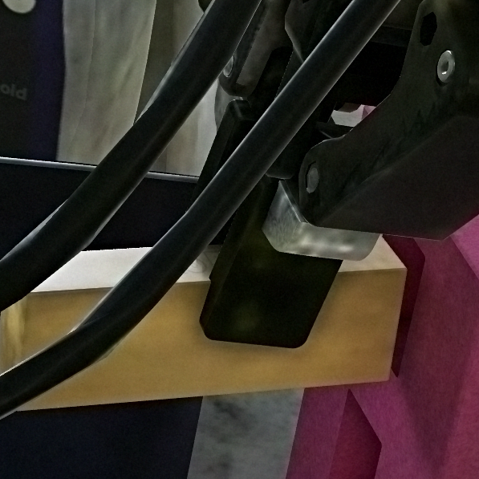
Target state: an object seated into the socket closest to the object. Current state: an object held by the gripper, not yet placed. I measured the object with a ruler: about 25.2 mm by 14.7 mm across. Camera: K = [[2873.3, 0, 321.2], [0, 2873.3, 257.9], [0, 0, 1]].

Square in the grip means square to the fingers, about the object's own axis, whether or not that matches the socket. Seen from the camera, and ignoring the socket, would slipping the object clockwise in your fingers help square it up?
Yes
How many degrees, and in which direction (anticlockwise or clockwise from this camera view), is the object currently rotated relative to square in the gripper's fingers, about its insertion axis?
8°, anticlockwise
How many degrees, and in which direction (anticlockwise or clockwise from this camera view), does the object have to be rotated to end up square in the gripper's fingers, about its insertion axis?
8°, clockwise
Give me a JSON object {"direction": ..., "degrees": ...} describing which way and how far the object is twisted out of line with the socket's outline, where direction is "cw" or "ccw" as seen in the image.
{"direction": "ccw", "degrees": 6}
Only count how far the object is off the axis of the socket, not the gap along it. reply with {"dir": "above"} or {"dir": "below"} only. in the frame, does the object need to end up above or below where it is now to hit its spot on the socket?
{"dir": "above"}
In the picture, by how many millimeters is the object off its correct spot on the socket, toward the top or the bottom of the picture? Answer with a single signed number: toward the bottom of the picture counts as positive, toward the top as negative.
+3.1 mm
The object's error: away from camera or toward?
Toward the camera.
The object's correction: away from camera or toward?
Away from the camera.
